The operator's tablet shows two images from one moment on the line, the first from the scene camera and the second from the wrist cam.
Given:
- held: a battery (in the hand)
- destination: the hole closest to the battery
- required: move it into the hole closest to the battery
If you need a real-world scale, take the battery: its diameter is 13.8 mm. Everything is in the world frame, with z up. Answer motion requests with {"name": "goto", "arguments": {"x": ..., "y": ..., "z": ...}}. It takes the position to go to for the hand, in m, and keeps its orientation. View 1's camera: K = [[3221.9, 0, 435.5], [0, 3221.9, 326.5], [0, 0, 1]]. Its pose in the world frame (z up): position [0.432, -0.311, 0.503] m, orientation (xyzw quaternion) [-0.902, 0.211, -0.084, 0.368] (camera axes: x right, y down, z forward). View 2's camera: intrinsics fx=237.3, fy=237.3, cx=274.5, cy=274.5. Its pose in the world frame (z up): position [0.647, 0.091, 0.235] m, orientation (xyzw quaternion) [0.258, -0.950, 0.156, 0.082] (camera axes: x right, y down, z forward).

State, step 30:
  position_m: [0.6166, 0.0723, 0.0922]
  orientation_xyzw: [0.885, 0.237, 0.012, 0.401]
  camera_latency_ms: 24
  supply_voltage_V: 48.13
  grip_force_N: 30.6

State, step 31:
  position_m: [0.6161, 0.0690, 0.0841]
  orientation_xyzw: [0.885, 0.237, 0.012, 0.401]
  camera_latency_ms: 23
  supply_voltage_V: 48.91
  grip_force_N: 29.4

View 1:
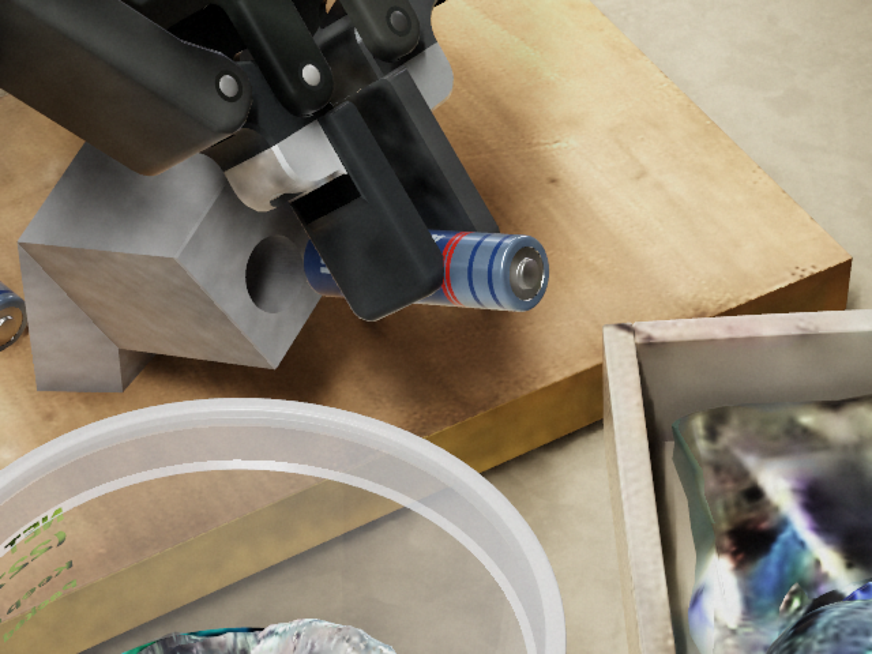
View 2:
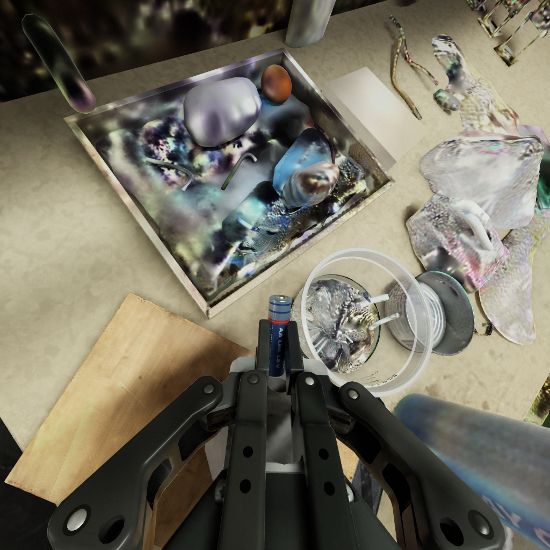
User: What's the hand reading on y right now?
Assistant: 0.0690
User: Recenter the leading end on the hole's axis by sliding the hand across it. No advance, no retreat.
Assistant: {"name": "goto", "arguments": {"x": 0.6120, "y": 0.0665, "z": 0.0833}}
